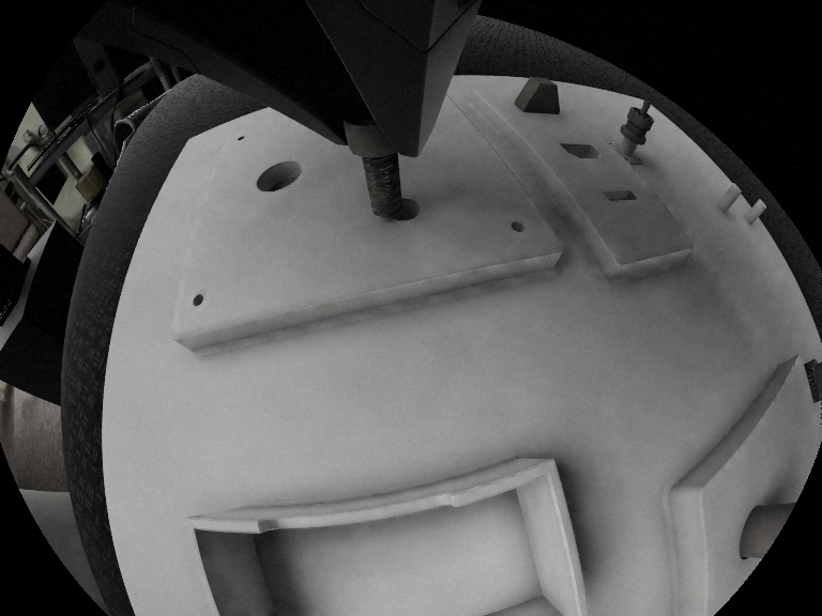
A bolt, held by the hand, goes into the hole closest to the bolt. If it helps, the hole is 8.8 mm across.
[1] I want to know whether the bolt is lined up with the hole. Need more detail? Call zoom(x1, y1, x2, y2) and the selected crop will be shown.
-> zoom(310, 110, 480, 280)
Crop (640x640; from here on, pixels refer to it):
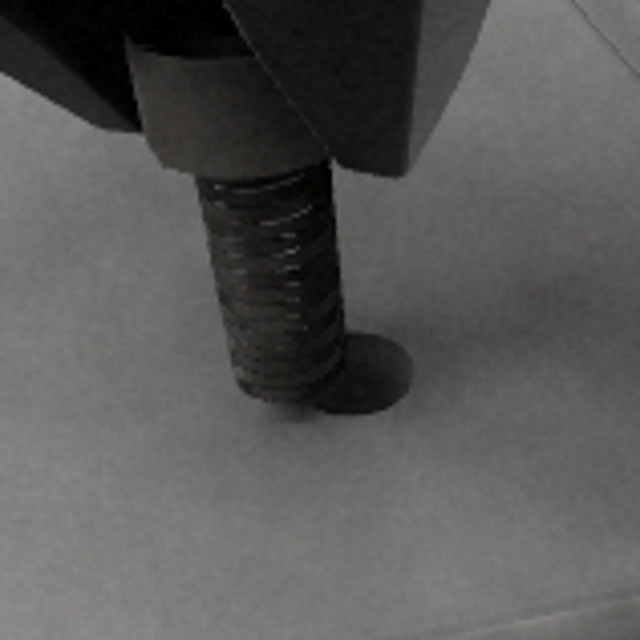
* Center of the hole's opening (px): (352, 371)
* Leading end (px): (290, 362)
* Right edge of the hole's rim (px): (414, 366)
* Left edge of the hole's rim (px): (291, 377)
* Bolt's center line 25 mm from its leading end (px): (246, 54)
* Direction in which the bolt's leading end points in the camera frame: [0.04, 0.44, 0.89]
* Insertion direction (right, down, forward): [0.03, 0.46, 0.89]
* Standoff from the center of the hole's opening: 3 mm
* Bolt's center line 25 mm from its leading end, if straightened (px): (253, 50)
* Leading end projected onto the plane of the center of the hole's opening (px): (293, 388)

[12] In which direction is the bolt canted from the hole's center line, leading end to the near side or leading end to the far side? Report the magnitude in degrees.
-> Far side, 1 degree

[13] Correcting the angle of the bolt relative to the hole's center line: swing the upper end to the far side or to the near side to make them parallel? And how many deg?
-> Far side, 1 degree

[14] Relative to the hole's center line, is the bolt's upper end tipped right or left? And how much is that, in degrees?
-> Left, 1 degree
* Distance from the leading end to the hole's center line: 5 mm
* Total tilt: 1 degree
